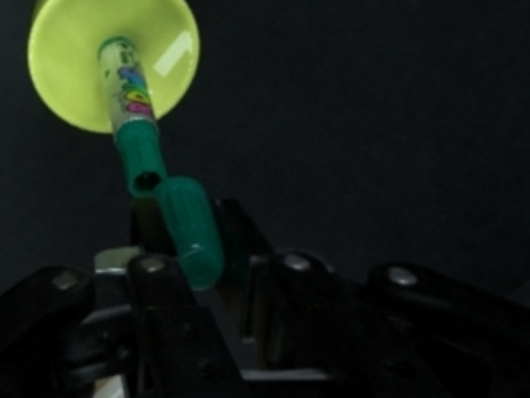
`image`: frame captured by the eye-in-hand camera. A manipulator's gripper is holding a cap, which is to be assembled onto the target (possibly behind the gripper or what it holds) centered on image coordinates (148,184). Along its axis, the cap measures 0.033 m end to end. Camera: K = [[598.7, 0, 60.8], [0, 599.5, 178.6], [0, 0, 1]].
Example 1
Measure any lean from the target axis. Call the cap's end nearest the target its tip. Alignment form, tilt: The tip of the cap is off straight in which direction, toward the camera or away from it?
The tip is off straight by 4° away from the camera.

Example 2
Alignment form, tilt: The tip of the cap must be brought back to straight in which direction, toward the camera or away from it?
The tip must be brought back 4° toward the camera.

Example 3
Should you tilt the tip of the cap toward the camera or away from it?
toward

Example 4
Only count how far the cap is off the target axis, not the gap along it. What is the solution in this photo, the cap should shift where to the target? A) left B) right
A

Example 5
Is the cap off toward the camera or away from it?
toward
